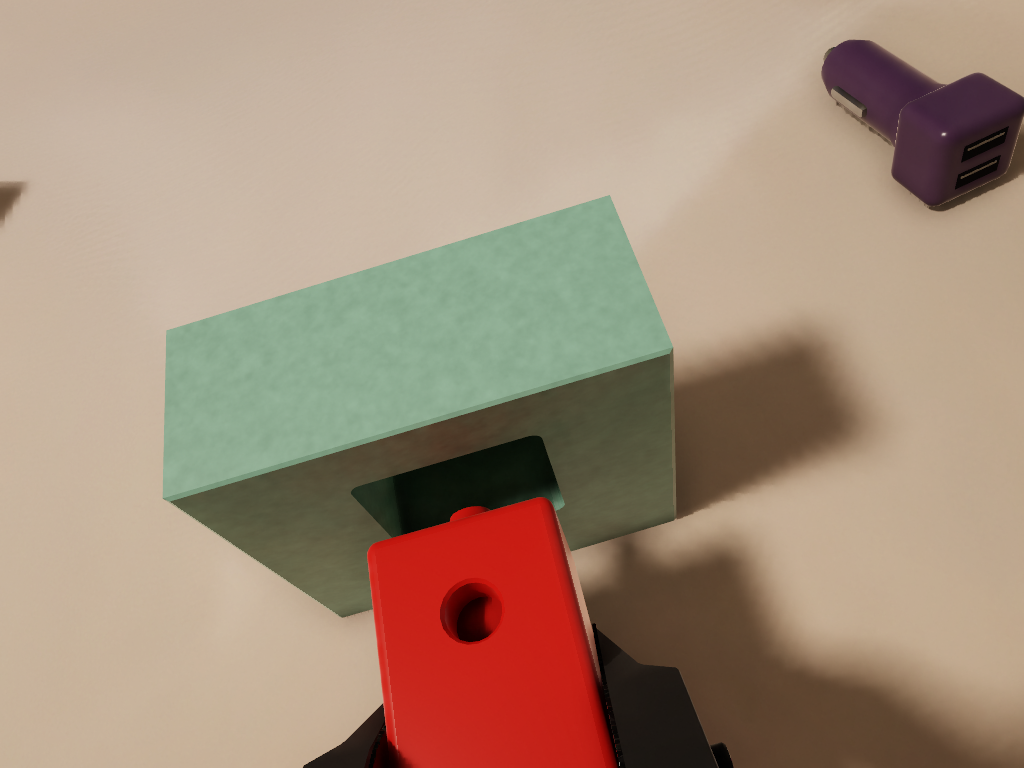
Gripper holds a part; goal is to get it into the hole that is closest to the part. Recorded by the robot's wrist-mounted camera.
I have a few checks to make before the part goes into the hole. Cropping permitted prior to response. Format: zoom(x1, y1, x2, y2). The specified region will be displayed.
zoom(240, 268, 740, 768)
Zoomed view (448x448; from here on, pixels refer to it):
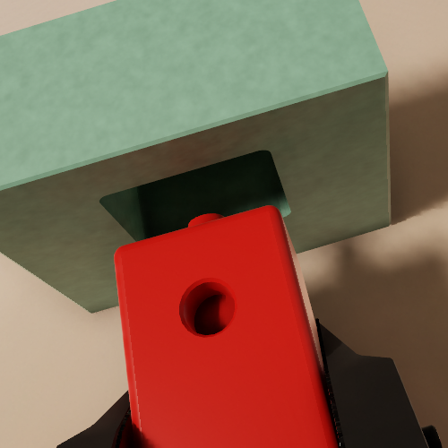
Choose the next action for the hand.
Move the part 2 mm toward the viewer. Then guide it straight in.
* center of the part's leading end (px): [205, 218]
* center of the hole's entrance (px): [203, 207]
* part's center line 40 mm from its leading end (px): [241, 402]
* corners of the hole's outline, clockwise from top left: [95, 198], [269, 147], [292, 214], [149, 256]
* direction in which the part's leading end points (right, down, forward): [-0.20, -0.81, 0.55]
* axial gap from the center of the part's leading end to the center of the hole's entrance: 2 mm
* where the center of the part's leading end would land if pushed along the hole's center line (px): [204, 211]
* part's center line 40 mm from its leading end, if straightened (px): [244, 402]
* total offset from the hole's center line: 2 mm
